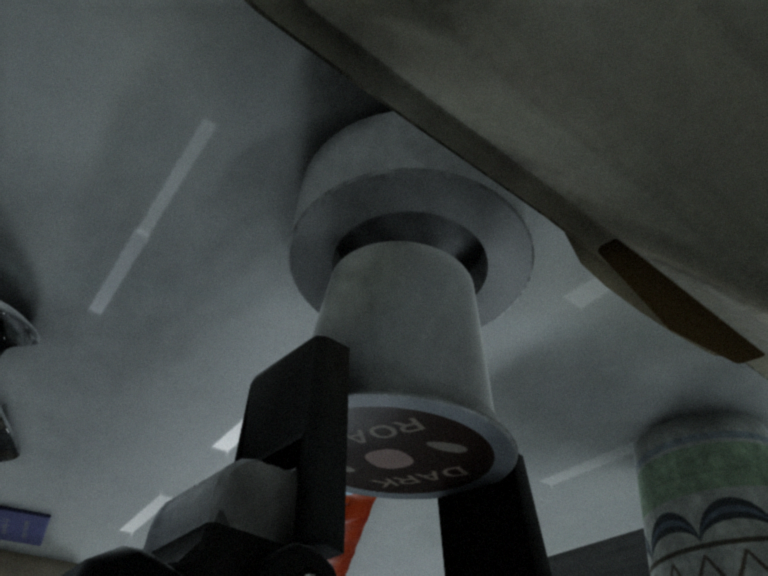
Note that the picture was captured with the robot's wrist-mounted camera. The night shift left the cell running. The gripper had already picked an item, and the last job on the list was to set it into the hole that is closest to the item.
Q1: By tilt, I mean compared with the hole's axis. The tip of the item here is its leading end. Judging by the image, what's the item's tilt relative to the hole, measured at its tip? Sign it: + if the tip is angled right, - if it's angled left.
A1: 2.1°
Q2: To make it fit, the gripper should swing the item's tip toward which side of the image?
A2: Left
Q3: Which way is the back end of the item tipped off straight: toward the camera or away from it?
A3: The back end is tipped away from the camera.
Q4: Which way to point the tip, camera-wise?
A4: Away from the camera.
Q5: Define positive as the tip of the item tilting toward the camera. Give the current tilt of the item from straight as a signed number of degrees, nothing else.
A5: 2.5
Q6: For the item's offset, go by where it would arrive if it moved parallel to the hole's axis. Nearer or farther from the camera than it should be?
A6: farther
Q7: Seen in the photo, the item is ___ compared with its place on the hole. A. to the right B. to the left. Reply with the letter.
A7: B
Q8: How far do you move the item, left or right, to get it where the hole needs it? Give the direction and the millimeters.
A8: 2 mm right
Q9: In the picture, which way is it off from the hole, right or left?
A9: left
